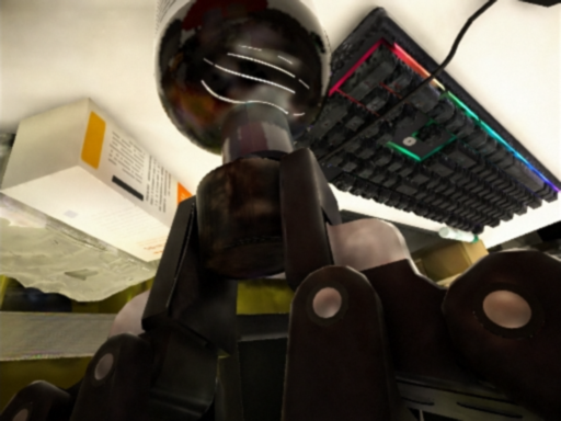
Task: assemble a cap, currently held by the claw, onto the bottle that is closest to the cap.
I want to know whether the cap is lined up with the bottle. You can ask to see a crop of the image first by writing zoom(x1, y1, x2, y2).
zoom(160, 70, 370, 280)
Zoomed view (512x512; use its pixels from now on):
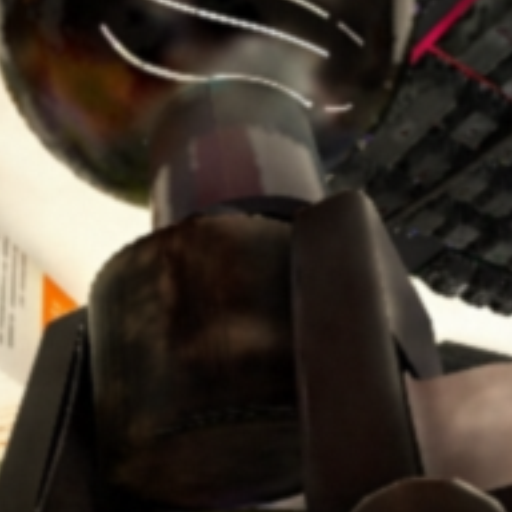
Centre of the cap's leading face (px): (215, 293)
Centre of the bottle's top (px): (249, 258)
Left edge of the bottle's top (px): (153, 273)
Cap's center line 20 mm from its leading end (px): (240, 467)
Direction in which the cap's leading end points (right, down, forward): [-0.17, -0.86, 0.48]
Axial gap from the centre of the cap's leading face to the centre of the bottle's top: 5.9 mm
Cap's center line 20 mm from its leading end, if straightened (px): (240, 468)
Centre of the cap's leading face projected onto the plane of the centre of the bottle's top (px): (208, 249)
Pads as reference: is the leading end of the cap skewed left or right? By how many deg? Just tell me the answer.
0 deg
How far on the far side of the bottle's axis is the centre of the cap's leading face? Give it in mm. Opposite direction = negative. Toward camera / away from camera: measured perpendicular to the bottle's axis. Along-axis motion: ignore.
-2.9
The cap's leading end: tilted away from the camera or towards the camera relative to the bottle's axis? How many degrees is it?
Away, 1 deg
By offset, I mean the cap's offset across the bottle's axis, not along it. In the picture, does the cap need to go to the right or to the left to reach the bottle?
It needs to go to the right.
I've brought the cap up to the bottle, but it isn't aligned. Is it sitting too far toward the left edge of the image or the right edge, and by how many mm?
The left edge, 4.5 mm
